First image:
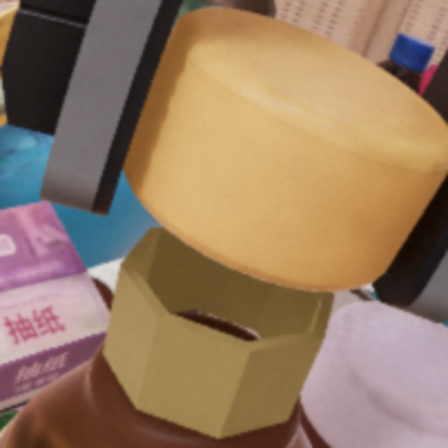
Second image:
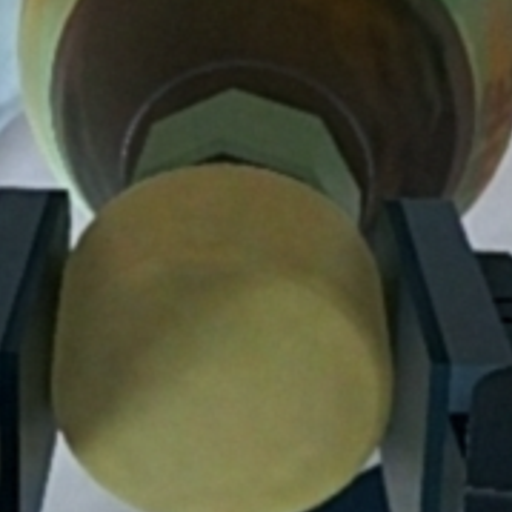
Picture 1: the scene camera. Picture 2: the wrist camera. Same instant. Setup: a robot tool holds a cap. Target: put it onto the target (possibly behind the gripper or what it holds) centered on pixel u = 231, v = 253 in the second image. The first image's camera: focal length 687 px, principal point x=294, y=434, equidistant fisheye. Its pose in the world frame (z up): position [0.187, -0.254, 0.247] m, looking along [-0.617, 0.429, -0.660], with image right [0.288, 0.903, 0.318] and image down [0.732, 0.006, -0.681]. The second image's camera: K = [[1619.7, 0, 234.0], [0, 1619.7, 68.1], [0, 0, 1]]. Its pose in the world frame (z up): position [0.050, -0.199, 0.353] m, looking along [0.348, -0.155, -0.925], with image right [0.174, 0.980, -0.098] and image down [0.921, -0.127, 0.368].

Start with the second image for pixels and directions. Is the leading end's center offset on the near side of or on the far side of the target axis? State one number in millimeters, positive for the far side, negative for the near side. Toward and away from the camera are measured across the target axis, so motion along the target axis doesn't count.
-0.4
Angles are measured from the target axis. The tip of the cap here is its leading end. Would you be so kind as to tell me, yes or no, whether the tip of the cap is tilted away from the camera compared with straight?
No
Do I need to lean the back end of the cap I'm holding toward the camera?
Yes.
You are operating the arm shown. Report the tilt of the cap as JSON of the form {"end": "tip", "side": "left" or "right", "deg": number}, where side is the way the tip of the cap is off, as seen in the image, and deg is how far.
{"end": "tip", "side": "left", "deg": 7}
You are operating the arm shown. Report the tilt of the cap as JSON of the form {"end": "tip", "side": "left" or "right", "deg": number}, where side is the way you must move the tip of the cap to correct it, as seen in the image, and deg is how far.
{"end": "tip", "side": "right", "deg": 7}
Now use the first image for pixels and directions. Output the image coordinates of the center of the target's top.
x=232, y=278
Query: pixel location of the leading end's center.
x=258, y=201
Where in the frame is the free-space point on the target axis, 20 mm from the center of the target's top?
x=287, y=119
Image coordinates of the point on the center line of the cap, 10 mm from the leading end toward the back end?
x=298, y=123
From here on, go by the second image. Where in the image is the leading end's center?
x=221, y=298
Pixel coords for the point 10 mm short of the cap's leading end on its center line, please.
x=221, y=360
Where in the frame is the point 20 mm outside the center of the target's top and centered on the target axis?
x=209, y=357
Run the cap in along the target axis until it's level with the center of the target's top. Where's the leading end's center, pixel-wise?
x=231, y=249
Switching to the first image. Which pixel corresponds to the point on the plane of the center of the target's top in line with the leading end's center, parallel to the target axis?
x=232, y=277
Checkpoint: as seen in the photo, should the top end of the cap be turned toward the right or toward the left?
left
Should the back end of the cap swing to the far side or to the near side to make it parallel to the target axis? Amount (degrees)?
2° to the far side
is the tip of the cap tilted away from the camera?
yes
